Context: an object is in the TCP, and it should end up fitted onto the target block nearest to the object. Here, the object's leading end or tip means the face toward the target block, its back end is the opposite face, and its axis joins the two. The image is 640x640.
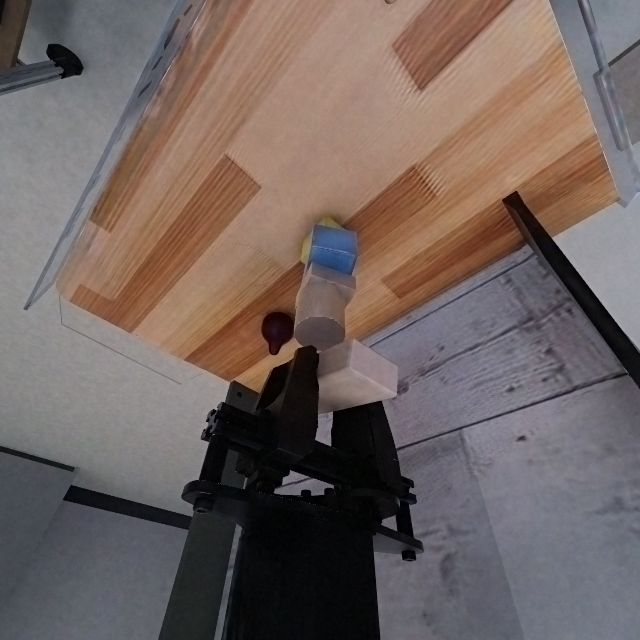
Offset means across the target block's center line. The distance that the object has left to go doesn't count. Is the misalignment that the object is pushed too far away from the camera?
No
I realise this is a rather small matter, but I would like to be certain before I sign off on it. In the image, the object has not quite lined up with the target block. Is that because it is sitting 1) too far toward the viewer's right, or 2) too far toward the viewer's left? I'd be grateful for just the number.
1
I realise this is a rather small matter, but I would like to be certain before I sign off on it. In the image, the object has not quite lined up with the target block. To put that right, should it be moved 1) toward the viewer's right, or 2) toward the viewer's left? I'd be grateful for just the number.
2
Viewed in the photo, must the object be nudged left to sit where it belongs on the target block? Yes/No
Yes
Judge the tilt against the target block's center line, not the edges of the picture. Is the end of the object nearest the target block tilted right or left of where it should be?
right
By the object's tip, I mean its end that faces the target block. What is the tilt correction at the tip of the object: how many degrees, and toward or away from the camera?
10.7° away from the camera
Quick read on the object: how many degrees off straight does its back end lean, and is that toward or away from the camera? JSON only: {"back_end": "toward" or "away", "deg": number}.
{"back_end": "away", "deg": 10.7}
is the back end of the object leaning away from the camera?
yes
